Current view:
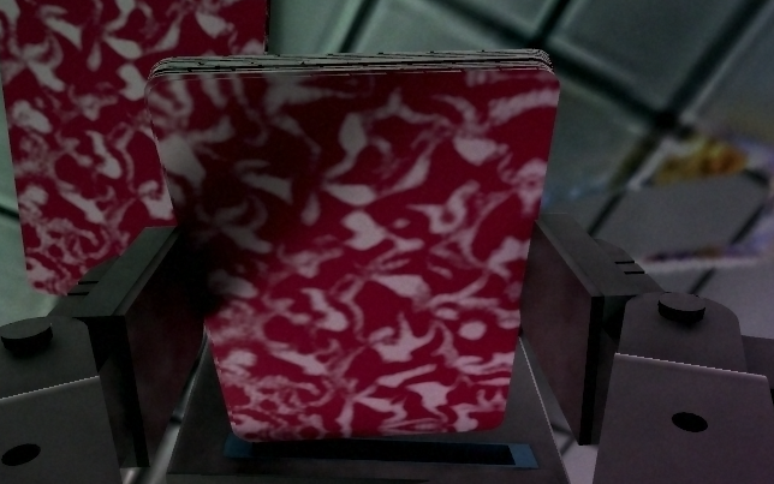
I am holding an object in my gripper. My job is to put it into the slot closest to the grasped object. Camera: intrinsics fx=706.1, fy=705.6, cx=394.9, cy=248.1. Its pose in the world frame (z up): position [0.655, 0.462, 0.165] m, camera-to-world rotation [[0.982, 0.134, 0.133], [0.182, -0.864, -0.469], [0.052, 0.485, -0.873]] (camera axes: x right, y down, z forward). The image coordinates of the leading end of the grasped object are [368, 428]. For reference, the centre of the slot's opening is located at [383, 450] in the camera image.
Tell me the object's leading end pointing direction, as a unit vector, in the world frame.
[0.19, -0.96, -0.23]

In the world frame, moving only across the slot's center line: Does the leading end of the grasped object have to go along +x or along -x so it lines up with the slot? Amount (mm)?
4 mm +x

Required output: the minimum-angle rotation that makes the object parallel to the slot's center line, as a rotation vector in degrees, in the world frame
[-13, -1, -6]

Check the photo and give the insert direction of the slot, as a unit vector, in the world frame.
[0.08, -1.00, 0.00]

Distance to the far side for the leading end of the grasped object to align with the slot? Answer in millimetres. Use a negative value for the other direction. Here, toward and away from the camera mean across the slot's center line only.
0

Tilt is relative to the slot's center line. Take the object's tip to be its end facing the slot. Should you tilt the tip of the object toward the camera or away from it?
toward

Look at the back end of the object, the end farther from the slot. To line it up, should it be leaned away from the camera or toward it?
Away

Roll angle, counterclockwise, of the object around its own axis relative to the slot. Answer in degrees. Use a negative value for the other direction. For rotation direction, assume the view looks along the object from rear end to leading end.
+1

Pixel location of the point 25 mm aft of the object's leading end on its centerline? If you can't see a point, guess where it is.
[365, 356]

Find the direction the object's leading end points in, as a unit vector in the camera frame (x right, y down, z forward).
[0.00, 0.74, 0.67]

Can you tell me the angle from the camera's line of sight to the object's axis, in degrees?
34

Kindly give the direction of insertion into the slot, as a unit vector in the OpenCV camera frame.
[-0.10, 0.87, 0.48]

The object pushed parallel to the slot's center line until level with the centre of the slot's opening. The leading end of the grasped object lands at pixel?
[366, 449]
